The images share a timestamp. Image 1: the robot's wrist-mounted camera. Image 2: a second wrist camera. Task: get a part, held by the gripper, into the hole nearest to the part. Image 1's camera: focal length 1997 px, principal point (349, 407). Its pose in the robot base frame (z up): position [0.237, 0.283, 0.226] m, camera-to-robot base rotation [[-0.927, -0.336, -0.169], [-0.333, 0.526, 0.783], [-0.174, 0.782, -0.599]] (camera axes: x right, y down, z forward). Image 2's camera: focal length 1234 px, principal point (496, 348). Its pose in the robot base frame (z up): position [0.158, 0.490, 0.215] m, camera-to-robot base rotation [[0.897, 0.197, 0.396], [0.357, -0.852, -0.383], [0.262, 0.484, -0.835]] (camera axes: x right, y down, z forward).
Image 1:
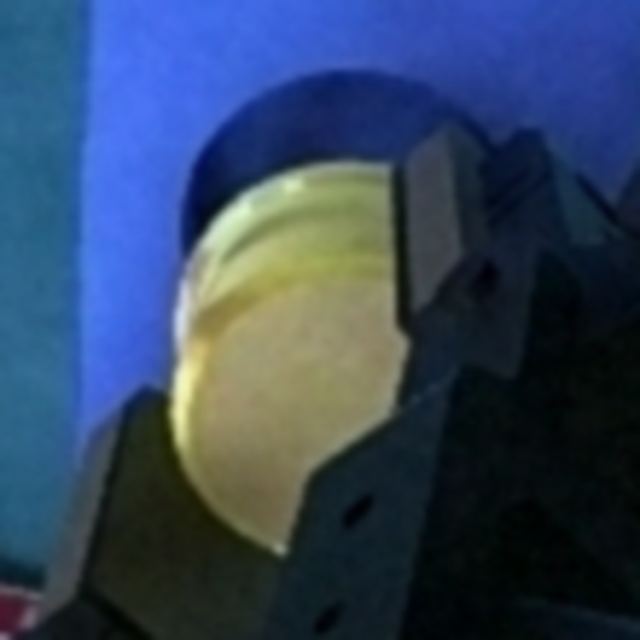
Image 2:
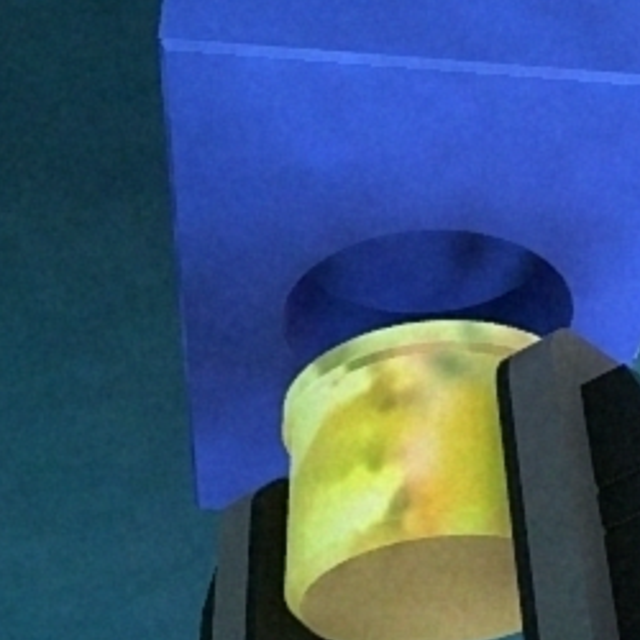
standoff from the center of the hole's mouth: 13.8 mm
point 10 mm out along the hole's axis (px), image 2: (431, 393)
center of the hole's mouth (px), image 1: (348, 231)
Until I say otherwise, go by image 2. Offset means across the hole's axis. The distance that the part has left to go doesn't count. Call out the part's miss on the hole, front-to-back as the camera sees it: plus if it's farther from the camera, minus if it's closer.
-3.7 mm
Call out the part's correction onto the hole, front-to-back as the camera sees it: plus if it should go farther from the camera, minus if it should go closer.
+3.7 mm
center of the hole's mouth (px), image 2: (428, 322)
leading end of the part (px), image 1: (347, 319)
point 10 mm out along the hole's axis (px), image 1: (348, 269)
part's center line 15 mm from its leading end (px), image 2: (442, 527)
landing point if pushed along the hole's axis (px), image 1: (347, 264)
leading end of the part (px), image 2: (434, 404)
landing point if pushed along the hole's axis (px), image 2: (430, 304)
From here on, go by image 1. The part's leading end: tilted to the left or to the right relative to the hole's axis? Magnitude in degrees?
1° right
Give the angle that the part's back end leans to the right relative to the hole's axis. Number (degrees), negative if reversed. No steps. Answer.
-1
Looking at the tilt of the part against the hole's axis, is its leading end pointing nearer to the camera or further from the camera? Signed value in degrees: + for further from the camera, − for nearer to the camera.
0
